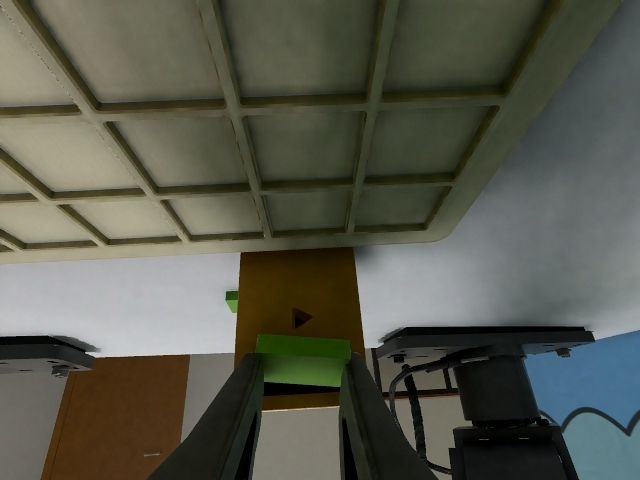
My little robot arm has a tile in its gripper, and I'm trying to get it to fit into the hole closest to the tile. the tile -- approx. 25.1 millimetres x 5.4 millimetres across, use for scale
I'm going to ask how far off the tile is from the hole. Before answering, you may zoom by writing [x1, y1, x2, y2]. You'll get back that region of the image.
[230, 260, 400, 430]
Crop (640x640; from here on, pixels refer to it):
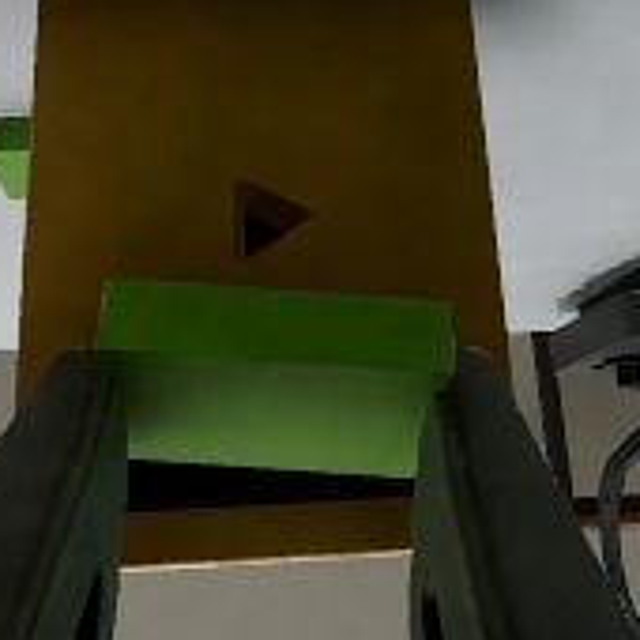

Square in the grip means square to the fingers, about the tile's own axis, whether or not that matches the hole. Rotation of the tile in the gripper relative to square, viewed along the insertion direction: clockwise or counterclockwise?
Clockwise

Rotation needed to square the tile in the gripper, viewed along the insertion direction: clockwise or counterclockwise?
Counterclockwise

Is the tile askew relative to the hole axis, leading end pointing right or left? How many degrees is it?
4 deg left

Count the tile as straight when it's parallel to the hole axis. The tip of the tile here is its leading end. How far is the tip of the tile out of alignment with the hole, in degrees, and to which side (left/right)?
4 degrees, left

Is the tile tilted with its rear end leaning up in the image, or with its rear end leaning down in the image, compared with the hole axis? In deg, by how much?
12 deg up

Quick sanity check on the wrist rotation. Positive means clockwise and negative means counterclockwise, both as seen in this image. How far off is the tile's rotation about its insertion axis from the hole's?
6°

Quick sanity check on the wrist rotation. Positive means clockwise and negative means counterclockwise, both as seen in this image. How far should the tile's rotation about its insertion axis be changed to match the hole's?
-6°

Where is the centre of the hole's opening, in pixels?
[267, 440]

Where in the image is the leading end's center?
[271, 436]

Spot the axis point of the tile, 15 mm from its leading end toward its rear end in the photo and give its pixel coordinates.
[274, 374]

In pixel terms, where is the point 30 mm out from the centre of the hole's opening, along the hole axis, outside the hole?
[242, 398]

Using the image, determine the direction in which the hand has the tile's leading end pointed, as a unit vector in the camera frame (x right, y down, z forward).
[-0.06, 0.63, 0.77]

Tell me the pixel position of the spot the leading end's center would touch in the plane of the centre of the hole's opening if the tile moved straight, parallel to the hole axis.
[274, 441]

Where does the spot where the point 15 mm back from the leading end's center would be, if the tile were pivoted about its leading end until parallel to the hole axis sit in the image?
[260, 417]
